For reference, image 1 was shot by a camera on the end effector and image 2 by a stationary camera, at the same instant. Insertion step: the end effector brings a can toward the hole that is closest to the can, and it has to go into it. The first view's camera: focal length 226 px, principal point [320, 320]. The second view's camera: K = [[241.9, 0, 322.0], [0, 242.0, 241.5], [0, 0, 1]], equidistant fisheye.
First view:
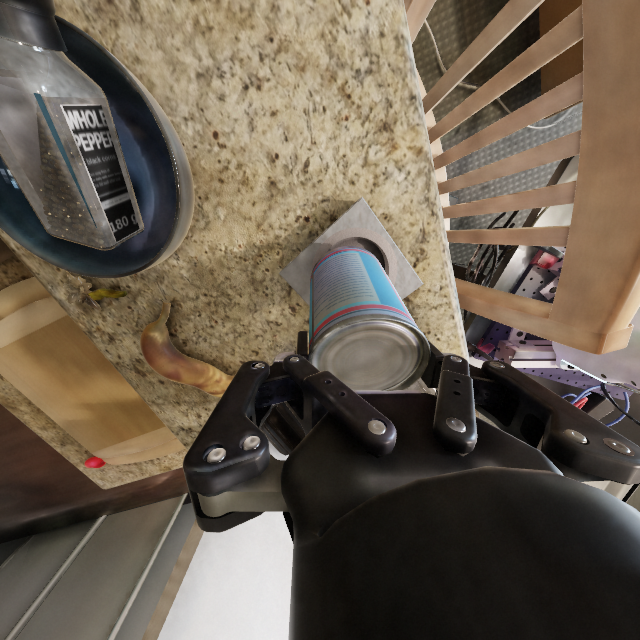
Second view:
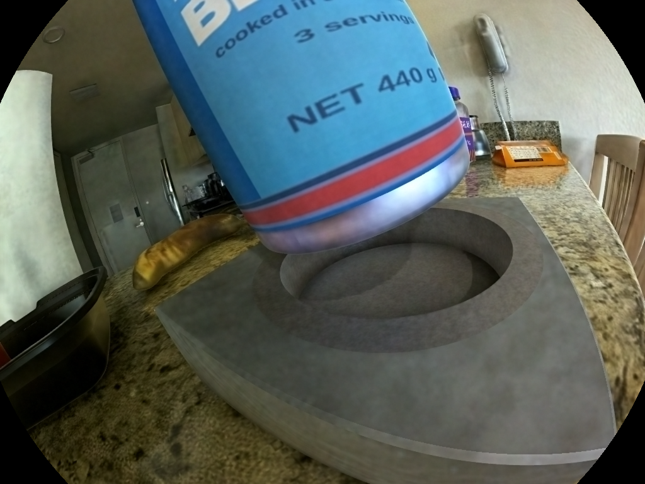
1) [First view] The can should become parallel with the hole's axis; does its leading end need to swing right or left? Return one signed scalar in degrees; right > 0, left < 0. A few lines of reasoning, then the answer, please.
Leading end at [346, 280]
50 mm back along its center line: [353, 308]
If it were straight, that would be at [351, 294]
The difference has a component of 2.6 px right
At about 1.22 px/mm, that's 2.6 / 1.22 = 2.1 mm
Its rear end leans asin(2.1 / 50) = 2° that way, so its leading end points left
Answer: 2

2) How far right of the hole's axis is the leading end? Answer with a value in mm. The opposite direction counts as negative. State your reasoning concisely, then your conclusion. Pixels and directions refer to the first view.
Leading end at [346, 280], hole at [354, 273]
Gap along the axis ≈ 17.4 mm
Pushed straight in, it lands at [344, 277]
Its miss has a component of 9.2 px left
Scale that way ≈ 0.93 px/mm
Offset = 9.2 / 0.93 = 9.9 mm
Answer: -9.9

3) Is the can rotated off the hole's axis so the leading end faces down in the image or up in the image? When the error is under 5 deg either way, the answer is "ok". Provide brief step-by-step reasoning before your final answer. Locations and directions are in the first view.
Leading end at [346, 280]
50 mm back along its center line: [353, 308]
If it were straight, that would be at [351, 294]
The difference has a component of 14.7 px down in the image
At about 1.17 px/mm, that's 14.7 / 1.17 = 12.6 mm
Its rear end leans asin(12.6 / 50) = 15° that way, so its leading end points up in the image
Answer: up

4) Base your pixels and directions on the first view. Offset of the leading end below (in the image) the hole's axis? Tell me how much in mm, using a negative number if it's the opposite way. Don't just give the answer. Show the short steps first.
Leading end at [346, 280], hole at [354, 273]
Gap along the axis ≈ 17.4 mm
Pushed straight in, it lands at [344, 277]
Its miss has a component of 3.6 px down in the image
Scale that way ≈ 0.93 px/mm
Offset = 3.6 / 0.93 = 3.9 mm
Answer: 3.9
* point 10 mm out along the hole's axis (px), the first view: [355, 275]
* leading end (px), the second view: [360, 187]
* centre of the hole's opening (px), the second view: [394, 240]
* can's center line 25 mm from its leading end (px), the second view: [327, 117]
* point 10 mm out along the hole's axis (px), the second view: [389, 210]
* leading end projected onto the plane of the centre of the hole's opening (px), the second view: [369, 236]
